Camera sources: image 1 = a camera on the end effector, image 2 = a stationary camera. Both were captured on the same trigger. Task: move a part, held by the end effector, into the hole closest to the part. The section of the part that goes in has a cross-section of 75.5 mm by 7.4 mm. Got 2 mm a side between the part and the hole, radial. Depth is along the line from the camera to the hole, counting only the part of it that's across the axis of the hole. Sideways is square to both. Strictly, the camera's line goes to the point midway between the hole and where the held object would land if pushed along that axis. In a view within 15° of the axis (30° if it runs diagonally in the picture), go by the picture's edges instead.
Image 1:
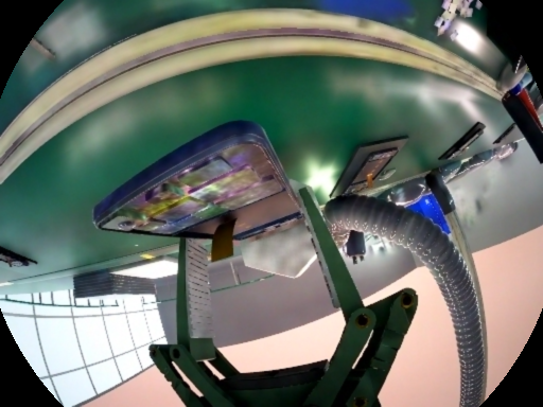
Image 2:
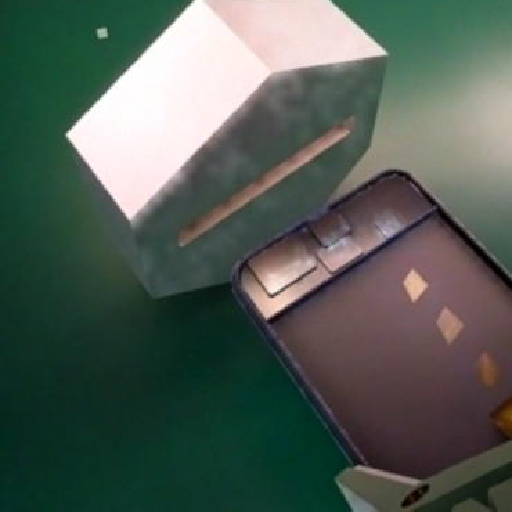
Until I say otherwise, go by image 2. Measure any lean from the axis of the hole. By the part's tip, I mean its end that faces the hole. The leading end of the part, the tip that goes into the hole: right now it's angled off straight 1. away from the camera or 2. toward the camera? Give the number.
1
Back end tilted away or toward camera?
toward
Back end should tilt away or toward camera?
away
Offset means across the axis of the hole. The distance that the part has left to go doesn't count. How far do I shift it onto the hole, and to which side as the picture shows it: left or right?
3 mm to the left
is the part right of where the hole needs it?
yes
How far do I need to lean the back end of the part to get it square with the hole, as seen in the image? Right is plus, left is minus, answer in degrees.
2°
